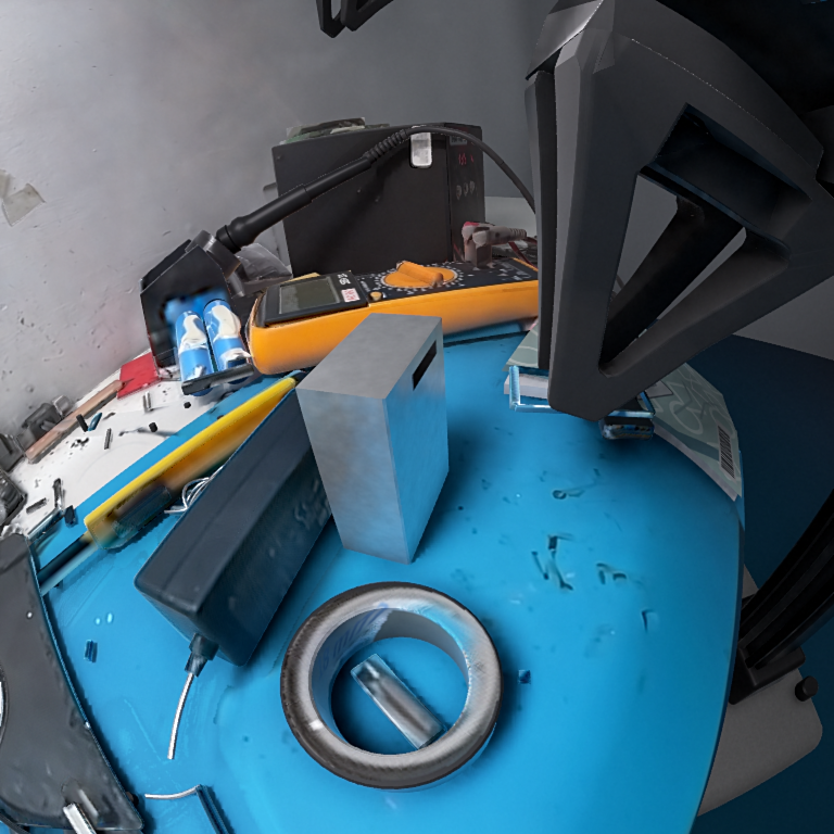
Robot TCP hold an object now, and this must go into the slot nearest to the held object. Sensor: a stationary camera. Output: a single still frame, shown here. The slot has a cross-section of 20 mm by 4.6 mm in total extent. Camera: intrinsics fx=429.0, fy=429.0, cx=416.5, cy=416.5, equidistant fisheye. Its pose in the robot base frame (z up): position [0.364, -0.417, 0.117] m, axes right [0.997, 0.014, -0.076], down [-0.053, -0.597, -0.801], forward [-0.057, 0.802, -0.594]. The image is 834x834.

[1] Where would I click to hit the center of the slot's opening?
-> [425, 363]

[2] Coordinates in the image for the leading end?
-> [509, 386]

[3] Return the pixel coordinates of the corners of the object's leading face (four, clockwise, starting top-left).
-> [510, 364], [510, 406], [509, 411], [508, 369]

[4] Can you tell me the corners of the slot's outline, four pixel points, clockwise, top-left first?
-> [435, 340], [436, 353], [414, 389], [412, 374]

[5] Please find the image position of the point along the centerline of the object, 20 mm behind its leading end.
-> [583, 397]

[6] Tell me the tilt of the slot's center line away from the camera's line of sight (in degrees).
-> 72.6

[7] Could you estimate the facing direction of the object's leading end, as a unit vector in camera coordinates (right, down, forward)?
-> [-0.99, -0.13, 0.08]

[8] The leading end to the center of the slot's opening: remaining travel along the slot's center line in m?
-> 0.0239 m

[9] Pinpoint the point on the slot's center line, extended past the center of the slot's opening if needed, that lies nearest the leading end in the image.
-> [512, 373]

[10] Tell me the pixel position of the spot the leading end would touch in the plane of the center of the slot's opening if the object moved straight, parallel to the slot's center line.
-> [421, 375]

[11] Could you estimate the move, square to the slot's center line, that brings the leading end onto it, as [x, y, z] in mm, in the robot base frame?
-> [1.2, 3.6, 1.7]

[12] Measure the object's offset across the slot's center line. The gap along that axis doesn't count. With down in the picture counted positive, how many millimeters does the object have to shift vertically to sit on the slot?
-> -3.5 mm

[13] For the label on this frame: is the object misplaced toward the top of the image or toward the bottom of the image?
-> Bottom

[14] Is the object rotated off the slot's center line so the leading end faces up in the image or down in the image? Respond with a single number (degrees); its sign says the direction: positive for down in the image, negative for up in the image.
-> -1.1

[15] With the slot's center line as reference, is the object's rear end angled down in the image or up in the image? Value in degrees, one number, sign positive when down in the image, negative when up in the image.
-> 1.1

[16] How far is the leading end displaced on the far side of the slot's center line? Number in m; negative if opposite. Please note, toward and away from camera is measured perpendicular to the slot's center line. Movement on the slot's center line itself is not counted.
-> -0.0024

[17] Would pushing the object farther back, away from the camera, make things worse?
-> No

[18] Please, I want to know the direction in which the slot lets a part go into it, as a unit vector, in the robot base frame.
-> [-0.95, 0.31, 0.00]

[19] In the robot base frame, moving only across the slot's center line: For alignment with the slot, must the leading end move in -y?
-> no

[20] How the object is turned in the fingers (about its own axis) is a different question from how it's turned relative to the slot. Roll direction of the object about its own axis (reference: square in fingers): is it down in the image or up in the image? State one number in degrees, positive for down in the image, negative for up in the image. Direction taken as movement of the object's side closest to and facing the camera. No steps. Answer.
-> 7.9

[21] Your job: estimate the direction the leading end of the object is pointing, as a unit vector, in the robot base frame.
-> [-0.98, 0.13, 0.13]

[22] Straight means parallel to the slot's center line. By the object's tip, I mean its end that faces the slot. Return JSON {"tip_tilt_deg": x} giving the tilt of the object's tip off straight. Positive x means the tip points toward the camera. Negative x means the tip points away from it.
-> {"tip_tilt_deg": 13.0}

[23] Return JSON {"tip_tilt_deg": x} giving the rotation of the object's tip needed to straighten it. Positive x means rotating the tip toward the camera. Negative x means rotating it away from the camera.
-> {"tip_tilt_deg": -13.0}
